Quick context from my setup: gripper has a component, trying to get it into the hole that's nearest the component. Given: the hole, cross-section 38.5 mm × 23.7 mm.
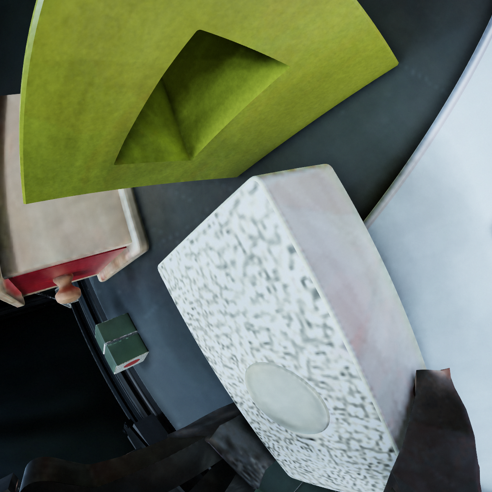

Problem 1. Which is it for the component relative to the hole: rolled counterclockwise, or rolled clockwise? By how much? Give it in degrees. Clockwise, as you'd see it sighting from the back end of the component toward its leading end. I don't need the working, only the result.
1.1° counterclockwise
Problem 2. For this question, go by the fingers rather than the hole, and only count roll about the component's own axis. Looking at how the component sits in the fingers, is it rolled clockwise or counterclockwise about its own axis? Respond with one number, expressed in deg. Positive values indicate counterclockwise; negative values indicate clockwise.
0.4
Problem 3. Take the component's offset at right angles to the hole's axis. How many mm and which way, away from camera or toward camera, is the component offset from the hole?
3.6 mm away from the camera.
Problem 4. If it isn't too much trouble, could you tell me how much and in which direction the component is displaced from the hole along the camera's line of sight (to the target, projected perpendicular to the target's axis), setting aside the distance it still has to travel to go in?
3.6 mm away from the camera
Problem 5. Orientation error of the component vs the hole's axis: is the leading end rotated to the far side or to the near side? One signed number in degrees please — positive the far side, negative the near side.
0.4
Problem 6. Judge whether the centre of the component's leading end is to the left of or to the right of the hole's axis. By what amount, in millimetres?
0.1 mm right
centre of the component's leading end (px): (233, 217)
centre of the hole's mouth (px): (192, 114)
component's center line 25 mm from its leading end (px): (295, 327)
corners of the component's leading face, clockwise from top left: (155, 266), (255, 171), (328, 160), (224, 238)
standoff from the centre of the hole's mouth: 23.1 mm
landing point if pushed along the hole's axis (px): (195, 122)
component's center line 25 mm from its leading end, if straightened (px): (281, 334)
